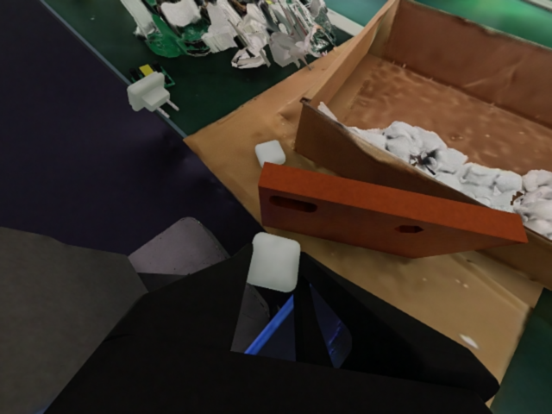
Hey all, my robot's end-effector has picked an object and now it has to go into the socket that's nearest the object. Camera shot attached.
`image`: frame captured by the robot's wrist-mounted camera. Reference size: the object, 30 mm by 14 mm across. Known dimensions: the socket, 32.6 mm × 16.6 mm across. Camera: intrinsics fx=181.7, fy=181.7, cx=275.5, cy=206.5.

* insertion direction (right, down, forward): [0.21, -0.90, 0.37]
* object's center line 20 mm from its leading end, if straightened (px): (270, 270)
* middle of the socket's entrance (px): (292, 204)
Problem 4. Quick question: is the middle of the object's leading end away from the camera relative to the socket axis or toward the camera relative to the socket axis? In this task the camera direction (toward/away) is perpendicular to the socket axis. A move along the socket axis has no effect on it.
away
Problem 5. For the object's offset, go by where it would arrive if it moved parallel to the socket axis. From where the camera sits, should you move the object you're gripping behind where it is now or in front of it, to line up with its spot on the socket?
In front
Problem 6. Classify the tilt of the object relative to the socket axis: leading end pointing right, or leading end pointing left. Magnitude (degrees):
left, 2 deg
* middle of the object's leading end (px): (277, 238)
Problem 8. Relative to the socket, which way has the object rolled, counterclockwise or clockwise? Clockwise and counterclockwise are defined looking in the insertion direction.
clockwise
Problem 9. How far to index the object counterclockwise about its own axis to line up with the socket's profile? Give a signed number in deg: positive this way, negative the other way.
9
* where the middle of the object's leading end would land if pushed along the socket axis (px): (284, 204)
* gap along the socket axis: 24 mm
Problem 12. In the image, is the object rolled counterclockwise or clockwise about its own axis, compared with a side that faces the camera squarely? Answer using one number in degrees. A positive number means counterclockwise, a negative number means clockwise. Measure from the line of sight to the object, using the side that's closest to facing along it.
-9
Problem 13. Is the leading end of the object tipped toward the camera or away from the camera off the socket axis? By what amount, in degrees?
away, 11 deg
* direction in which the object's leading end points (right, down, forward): [0.17, -0.83, 0.54]
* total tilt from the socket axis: 11 deg
